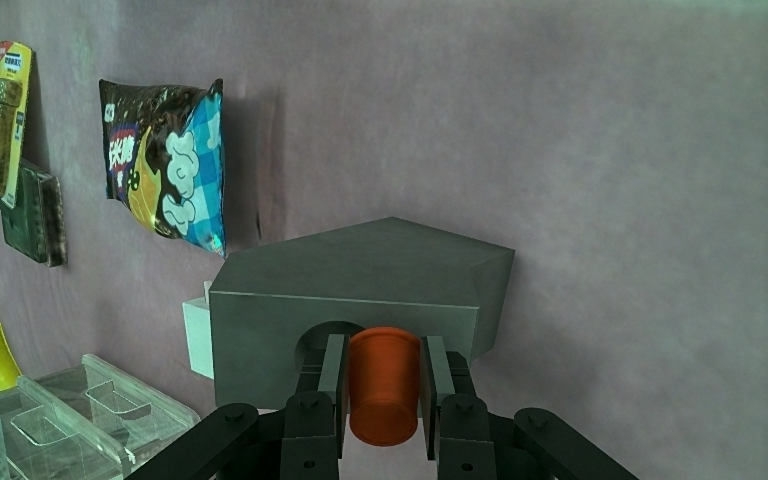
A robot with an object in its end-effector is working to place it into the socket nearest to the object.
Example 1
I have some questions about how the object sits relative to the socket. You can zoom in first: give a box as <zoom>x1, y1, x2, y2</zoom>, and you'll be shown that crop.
<zoom>230, 210, 500, 480</zoom>
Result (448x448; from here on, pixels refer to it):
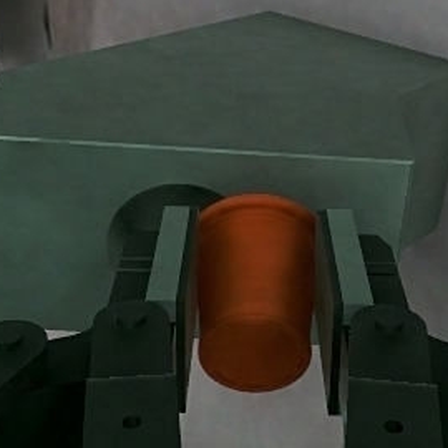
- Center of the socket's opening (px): (180, 247)
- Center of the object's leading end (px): (256, 247)
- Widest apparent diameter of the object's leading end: 146 px
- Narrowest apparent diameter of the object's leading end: 106 px
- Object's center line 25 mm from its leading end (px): (255, 341)
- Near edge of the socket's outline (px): (183, 183)
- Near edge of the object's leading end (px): (262, 192)
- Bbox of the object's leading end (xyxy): [183, 192, 329, 299]
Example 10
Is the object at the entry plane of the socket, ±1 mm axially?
No
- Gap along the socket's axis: 7.0 mm
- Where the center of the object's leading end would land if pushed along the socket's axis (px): (256, 228)
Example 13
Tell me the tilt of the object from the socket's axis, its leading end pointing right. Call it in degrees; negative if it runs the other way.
0
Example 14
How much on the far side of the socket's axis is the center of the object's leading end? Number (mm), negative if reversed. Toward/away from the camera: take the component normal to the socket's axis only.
-6.2
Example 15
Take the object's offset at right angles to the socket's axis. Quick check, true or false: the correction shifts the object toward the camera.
False
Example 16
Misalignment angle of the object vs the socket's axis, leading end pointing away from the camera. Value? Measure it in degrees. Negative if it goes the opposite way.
-9
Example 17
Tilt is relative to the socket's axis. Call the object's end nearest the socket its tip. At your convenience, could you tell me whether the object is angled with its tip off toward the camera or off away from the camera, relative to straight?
Toward
